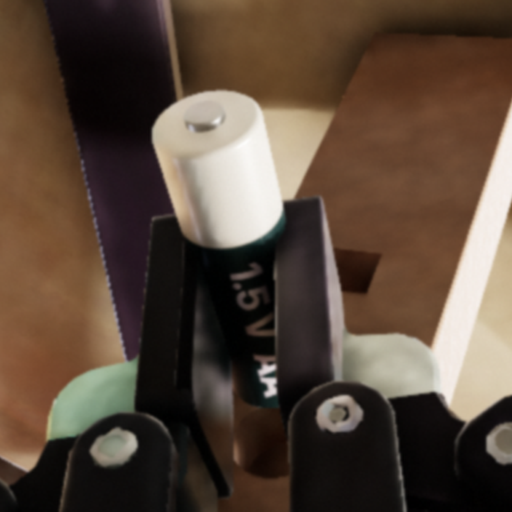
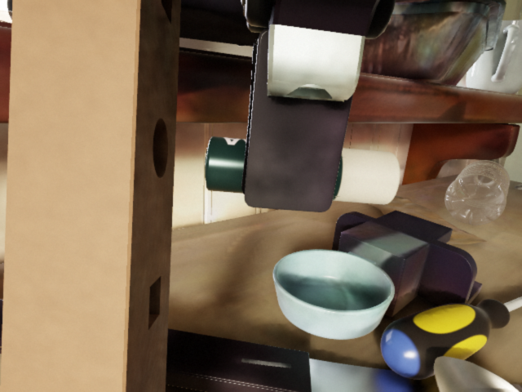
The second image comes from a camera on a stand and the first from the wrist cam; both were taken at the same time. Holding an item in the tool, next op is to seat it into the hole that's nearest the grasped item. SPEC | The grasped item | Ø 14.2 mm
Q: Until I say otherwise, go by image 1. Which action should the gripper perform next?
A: Move the item 3 mm left and 2 mm toward the camera. Then guide it straight in.
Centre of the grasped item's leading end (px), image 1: x=276, y=379
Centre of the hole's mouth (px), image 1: x=276, y=439
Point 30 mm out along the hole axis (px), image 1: x=238, y=318
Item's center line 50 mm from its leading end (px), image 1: x=203, y=114
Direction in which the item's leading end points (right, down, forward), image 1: [0.15, 0.67, 0.73]
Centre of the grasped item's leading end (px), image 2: x=206, y=163
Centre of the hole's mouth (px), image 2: x=161, y=148
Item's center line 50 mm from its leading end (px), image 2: x=391, y=179
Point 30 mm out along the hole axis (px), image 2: x=274, y=154
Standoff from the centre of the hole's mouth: 12 mm
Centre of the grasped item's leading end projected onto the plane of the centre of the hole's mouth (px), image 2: x=159, y=161
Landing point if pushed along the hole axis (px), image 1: x=289, y=424

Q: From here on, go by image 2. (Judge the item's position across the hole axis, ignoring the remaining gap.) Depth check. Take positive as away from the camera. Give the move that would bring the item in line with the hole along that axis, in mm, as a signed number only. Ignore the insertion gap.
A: +2

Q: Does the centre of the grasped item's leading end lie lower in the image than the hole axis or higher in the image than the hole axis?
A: Lower
